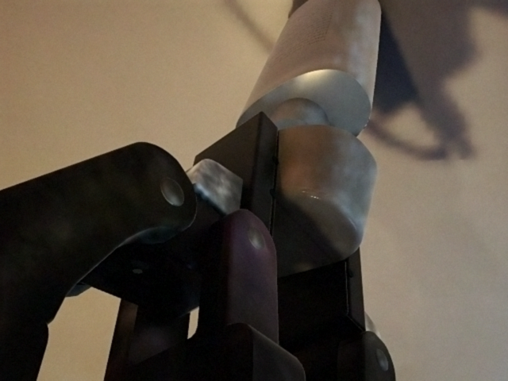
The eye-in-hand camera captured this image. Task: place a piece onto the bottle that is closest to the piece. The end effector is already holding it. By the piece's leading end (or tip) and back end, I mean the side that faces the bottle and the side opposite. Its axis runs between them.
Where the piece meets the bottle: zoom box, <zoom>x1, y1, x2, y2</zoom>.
<zoom>220, 60, 450, 290</zoom>
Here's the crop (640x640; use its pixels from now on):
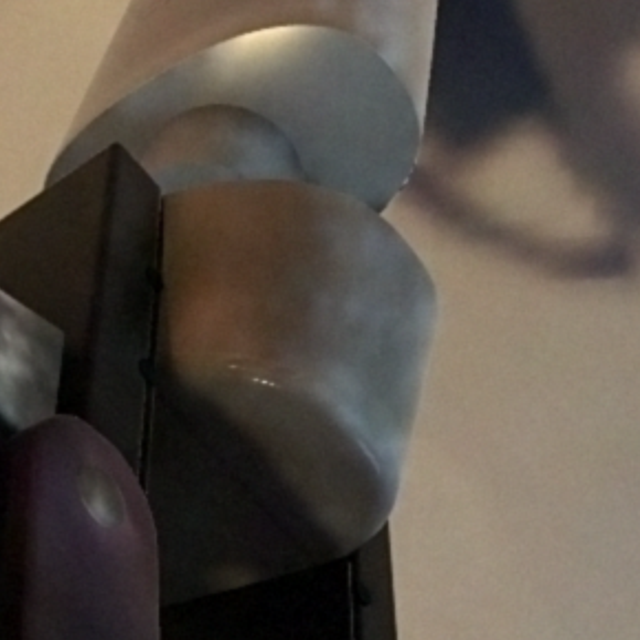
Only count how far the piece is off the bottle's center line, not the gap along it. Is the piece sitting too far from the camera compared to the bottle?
No
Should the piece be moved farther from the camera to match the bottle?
Yes
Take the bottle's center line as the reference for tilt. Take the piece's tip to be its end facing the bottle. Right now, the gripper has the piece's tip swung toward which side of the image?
Right
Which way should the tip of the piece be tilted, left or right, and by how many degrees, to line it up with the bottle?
Left, 3 degrees
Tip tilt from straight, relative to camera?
13° toward the camera.
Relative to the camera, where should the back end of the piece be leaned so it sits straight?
Toward the camera
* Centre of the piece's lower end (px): (194, 326)
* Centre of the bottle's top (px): (202, 241)
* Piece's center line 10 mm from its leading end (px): (165, 408)
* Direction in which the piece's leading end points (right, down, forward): [0.29, -0.71, 0.64]
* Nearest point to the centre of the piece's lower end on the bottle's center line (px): (161, 379)
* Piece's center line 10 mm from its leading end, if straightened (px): (176, 391)
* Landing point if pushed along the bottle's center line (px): (233, 191)
